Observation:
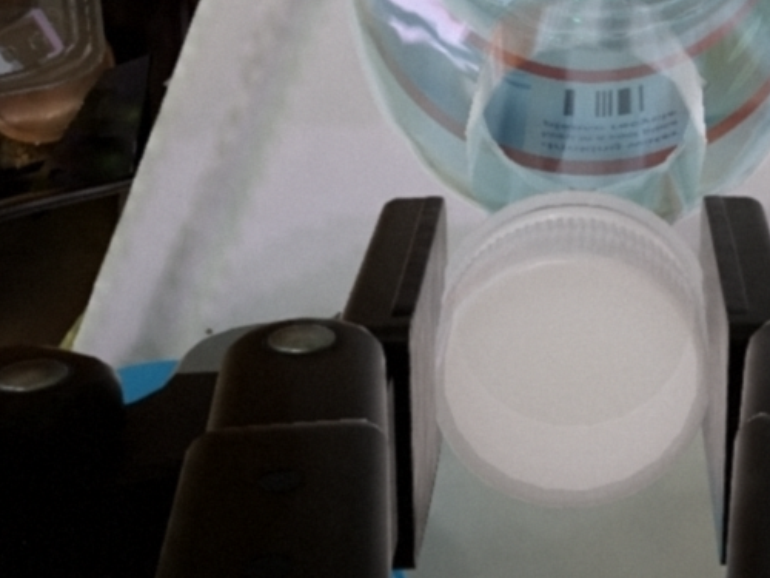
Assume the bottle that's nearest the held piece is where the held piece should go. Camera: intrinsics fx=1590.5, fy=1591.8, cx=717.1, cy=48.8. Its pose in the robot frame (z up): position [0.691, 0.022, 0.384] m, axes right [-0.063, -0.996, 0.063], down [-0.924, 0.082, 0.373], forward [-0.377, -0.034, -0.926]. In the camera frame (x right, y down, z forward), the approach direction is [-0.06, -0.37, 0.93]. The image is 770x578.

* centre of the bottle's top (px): (585, 157)
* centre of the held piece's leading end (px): (574, 320)
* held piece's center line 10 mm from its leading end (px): (572, 362)
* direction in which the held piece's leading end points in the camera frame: [-0.07, -0.25, 0.97]
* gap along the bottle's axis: 5 mm
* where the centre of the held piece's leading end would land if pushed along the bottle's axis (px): (575, 294)
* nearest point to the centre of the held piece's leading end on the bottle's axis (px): (585, 180)
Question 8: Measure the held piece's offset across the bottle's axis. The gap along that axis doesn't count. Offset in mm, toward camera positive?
-16 mm
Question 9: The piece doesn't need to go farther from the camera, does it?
No, it doesn't.
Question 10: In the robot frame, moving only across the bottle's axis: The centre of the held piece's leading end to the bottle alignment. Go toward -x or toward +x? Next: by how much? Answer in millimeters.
16 mm +x
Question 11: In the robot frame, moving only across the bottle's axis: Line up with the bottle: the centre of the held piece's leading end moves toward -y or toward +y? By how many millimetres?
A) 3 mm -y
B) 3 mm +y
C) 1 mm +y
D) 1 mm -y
A
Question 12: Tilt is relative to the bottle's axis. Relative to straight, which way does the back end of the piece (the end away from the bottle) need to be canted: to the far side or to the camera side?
Far side
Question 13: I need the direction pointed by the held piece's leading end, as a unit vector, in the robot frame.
[-0.13, 0.01, -0.99]
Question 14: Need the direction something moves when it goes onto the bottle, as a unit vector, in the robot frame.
[0.00, 0.00, -1.00]
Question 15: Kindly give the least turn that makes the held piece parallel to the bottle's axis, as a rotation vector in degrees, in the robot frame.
[-1, -7, 0]
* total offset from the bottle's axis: 16 mm
